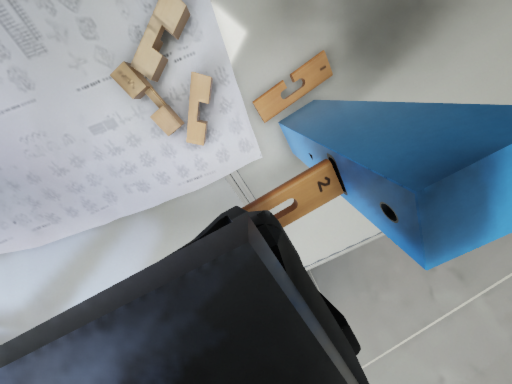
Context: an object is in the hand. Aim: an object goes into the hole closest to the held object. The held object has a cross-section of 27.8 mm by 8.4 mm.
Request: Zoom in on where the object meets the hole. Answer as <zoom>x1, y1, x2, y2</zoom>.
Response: <zoom>260, 110, 370, 220</zoom>
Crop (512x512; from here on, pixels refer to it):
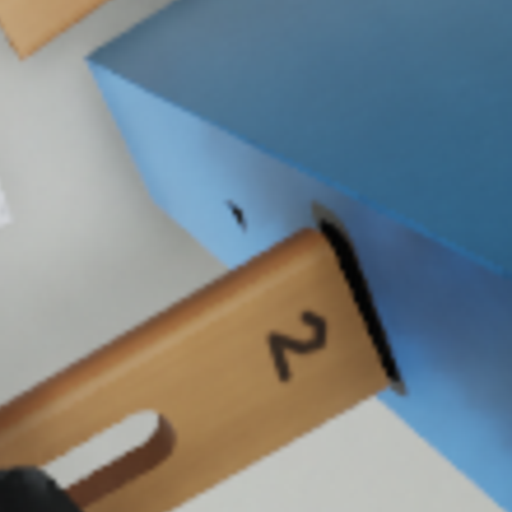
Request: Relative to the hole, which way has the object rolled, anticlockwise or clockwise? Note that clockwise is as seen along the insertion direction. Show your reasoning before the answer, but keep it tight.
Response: Across its leading end, its midline runs from (310, 227) to (378, 385)
Matched to the hole, that would run from (317, 230) to (371, 380)
So it's rolled about 8° anticlockwise
Answer: Anticlockwise
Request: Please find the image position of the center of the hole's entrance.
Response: (359, 303)
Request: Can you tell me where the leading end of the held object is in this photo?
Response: (345, 309)
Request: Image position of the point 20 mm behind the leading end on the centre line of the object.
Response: (225, 378)
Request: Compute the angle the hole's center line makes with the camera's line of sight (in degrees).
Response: 74°
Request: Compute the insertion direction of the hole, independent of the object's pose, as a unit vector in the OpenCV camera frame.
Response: [0.86, -0.50, -0.13]
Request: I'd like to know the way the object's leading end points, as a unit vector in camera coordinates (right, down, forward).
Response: [0.86, -0.51, -0.07]
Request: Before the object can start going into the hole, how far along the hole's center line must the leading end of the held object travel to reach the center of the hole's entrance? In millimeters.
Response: 2.2 mm
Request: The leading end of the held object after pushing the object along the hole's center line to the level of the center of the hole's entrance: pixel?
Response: (359, 301)
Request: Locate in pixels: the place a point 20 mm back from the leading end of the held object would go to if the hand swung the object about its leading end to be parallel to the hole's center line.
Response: (223, 376)
